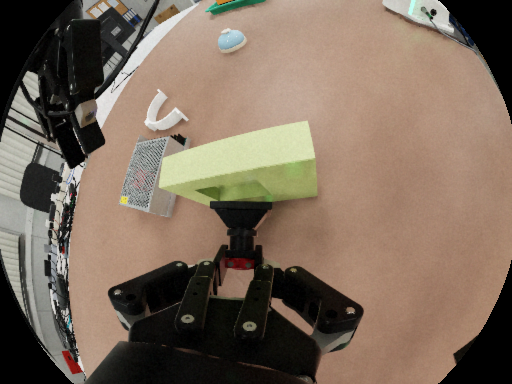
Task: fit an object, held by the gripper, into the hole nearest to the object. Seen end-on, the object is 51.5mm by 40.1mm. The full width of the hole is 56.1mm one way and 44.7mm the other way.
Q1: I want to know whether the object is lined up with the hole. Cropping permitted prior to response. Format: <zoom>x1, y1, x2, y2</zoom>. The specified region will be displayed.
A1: <zoom>150, 130, 320, 300</zoom>
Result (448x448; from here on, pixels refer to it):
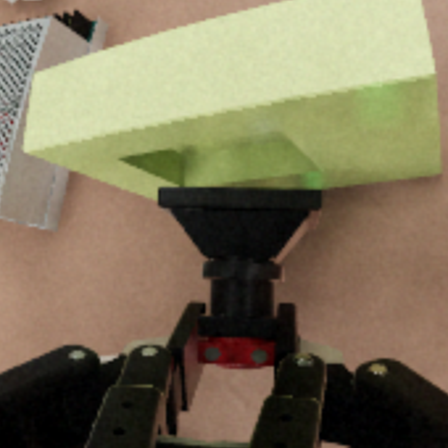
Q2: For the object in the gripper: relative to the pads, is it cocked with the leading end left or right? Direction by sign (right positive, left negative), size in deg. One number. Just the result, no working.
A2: 0
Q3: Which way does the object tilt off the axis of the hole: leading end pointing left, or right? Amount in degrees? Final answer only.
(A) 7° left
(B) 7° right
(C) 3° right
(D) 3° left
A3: C
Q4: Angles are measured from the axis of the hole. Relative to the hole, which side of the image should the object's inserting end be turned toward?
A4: Left
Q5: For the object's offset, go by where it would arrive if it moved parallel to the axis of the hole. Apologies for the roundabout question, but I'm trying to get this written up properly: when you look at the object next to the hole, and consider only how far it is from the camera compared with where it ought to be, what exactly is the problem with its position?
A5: It's too far from the camera
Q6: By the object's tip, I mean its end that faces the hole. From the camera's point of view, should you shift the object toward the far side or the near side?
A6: The near side
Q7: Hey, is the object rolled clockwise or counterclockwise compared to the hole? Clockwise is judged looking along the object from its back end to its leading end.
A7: Clockwise
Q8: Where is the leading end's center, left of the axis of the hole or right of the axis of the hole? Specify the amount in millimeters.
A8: 7 mm right
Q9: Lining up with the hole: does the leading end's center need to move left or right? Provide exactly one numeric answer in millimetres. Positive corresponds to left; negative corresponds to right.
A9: 7
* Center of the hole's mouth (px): (223, 164)
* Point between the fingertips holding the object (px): (242, 328)
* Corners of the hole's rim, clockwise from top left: (114, 158), (280, 130), (321, 170), (184, 188)
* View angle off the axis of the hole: 74°
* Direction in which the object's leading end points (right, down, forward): [0.02, -0.96, 0.29]
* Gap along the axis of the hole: 10 mm
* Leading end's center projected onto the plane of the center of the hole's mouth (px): (244, 172)
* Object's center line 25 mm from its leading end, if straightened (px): (246, 272)
